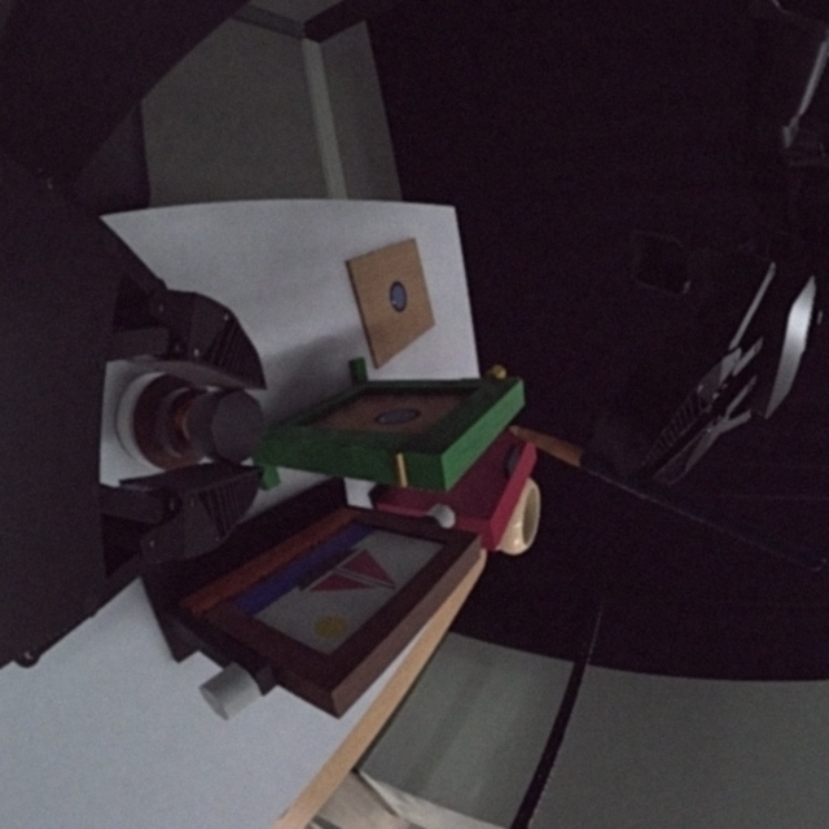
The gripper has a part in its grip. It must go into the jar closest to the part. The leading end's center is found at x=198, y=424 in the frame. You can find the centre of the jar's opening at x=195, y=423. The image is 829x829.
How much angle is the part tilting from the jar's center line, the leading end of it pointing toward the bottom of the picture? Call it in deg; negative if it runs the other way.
+2
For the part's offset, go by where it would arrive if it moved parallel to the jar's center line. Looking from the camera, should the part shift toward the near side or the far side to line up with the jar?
Far side
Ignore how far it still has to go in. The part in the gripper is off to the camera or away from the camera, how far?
To the camera, 3.5 mm.
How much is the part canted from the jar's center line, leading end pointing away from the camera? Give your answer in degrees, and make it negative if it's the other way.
-7
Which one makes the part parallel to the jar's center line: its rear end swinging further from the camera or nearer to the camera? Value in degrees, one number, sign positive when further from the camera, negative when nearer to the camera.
-7
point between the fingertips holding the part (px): x=240, y=426
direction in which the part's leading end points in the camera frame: [-0.92, -0.02, 0.40]
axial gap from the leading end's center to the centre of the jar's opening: 8.7 mm
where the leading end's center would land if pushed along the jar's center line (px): x=189, y=423
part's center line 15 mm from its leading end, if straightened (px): x=215, y=426
